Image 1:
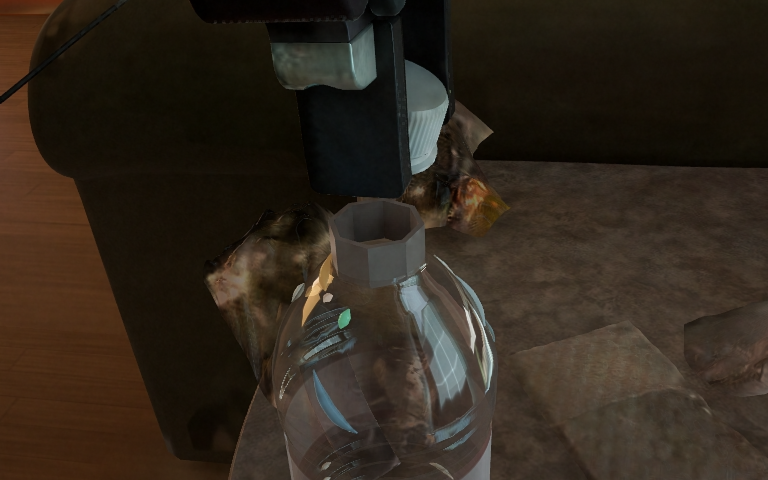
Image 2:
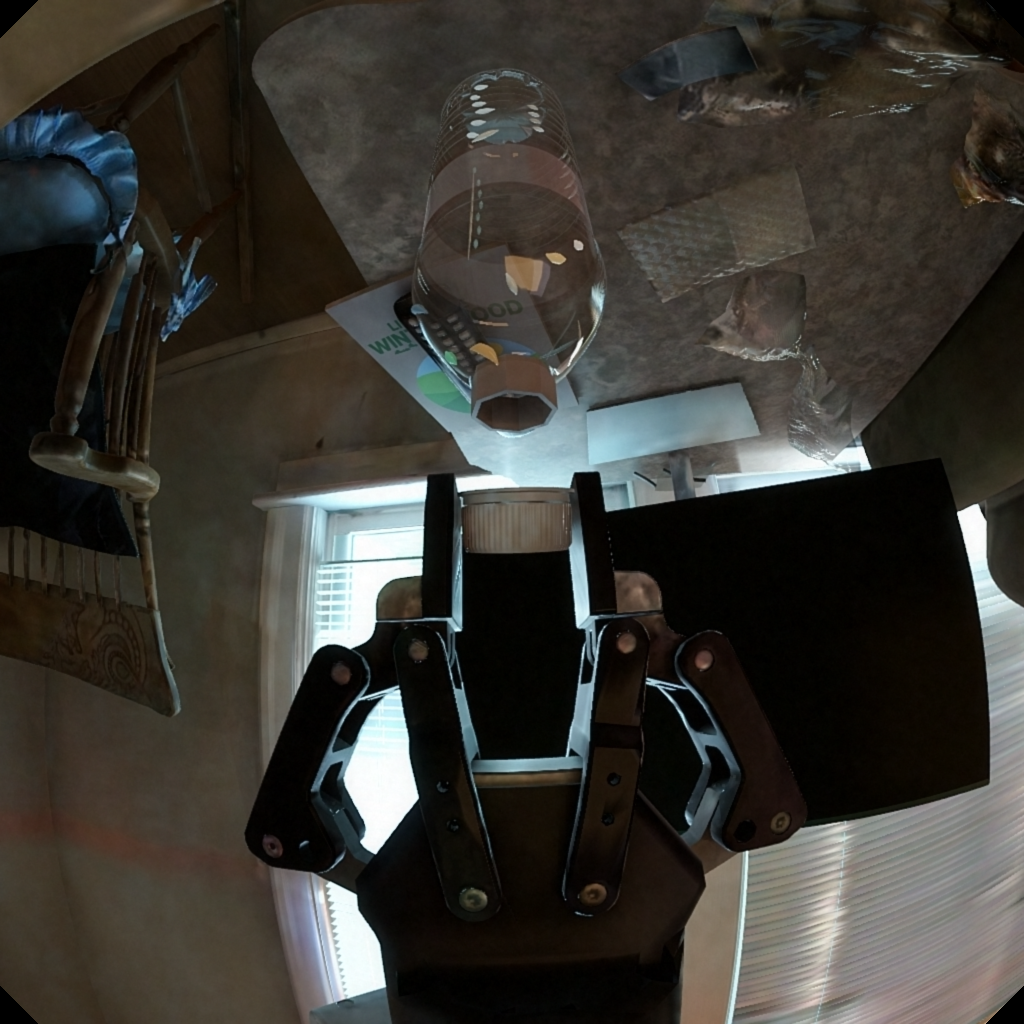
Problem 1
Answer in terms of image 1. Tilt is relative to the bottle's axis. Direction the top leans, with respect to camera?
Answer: Toward the camera.
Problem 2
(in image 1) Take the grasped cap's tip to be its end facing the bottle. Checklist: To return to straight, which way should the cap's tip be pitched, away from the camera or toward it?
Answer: The tip should be pitched 6° toward the camera.
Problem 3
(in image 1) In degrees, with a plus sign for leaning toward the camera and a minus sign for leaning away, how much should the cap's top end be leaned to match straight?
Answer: -6°
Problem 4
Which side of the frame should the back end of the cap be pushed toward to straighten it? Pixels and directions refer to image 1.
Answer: Left
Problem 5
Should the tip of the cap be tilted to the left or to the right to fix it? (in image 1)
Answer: The tip should be tilted to the right.
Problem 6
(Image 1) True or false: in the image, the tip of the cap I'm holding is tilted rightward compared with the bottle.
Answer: False
